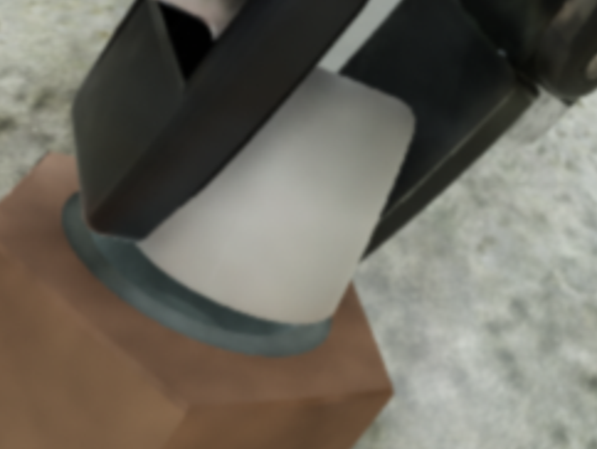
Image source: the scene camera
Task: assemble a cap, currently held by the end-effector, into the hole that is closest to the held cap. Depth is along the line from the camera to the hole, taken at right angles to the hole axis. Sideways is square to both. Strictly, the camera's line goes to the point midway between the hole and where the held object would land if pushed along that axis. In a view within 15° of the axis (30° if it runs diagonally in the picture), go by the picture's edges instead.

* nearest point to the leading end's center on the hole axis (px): (211, 239)
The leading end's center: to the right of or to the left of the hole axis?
right
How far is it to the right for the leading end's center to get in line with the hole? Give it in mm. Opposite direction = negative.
-3.7
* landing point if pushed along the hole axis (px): (223, 281)
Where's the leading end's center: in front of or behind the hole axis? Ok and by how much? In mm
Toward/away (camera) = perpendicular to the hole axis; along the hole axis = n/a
in front, 3.3 mm
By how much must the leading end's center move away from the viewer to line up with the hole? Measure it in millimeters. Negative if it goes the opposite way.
3.3
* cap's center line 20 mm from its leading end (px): (301, 102)
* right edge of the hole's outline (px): (307, 310)
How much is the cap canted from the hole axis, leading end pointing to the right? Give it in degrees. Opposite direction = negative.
3
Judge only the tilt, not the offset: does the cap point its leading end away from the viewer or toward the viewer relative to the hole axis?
toward
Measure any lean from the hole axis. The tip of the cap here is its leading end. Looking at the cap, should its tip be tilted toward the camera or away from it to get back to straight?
away
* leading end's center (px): (233, 262)
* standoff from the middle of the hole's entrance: 2.8 mm
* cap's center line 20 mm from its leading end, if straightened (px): (309, 107)
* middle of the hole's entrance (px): (202, 258)
